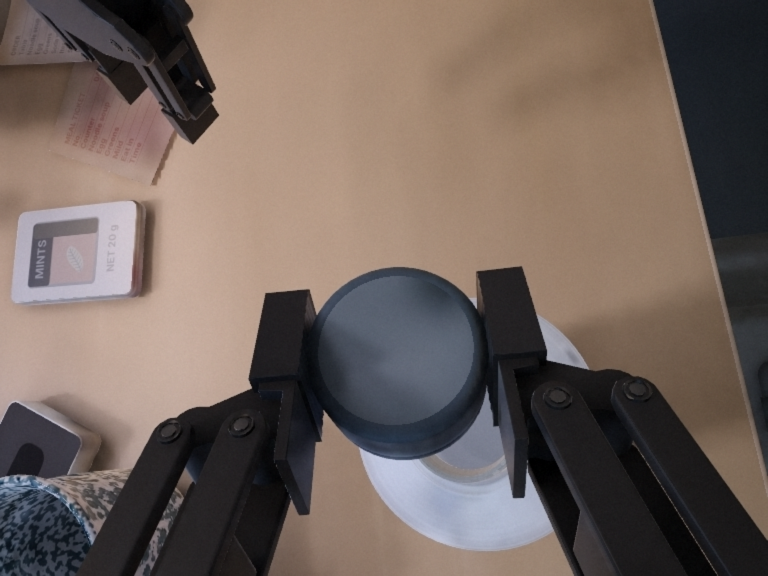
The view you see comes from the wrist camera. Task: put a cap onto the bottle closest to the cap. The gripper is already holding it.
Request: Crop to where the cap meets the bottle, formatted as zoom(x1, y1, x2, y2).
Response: zoom(270, 206, 640, 576)
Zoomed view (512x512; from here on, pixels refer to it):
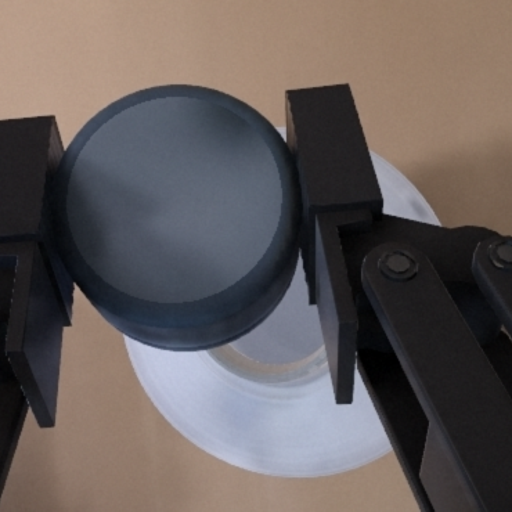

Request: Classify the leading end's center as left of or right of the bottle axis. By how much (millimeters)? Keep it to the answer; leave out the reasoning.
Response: Left, 9 mm

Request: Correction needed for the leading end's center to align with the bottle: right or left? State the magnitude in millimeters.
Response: Right, 9 mm

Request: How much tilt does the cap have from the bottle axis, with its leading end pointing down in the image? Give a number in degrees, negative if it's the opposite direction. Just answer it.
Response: 13

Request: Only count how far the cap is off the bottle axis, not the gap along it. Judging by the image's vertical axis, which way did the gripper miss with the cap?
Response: Up

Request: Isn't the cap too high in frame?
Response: Yes

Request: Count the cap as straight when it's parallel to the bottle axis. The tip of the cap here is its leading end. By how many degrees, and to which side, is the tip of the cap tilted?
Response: 5° to the left

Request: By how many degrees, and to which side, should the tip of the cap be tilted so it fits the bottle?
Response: 5° to the right

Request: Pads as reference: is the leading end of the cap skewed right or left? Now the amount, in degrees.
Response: 0°
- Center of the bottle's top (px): [266, 299]
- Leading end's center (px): [185, 236]
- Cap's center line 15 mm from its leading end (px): [174, 201]
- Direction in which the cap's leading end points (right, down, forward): [0.12, 0.41, 0.90]
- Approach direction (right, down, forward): [0.21, 0.19, 0.96]
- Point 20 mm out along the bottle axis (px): [252, 302]
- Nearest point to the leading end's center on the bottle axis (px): [254, 302]
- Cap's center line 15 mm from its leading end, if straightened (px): [162, 229]
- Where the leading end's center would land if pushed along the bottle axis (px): [205, 241]
